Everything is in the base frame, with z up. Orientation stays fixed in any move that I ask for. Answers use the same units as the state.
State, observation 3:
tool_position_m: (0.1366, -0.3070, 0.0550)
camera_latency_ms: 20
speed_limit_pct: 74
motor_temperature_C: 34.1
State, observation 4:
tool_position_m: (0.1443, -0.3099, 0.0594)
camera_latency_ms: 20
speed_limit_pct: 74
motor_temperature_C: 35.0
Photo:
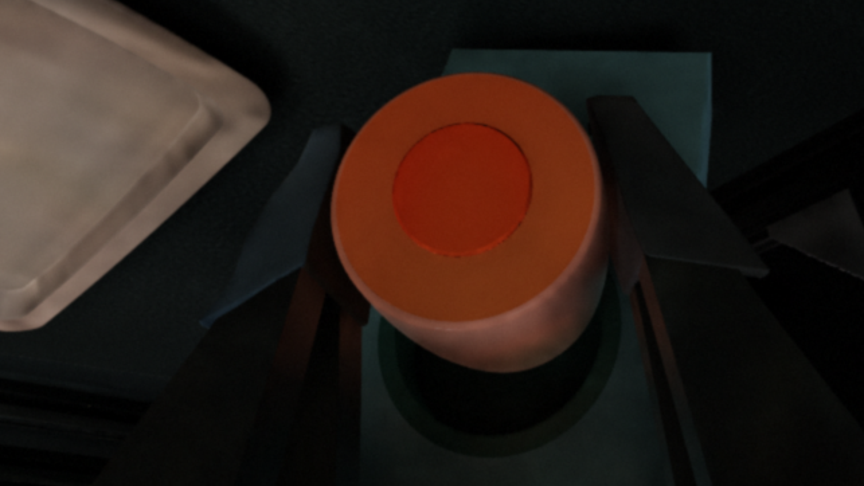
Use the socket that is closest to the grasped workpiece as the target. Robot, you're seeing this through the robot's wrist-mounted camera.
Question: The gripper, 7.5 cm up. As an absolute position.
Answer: (0.1443, -0.3099, 0.1344)

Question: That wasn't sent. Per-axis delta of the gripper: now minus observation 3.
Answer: (0.0077, -0.0029, 0.0044)
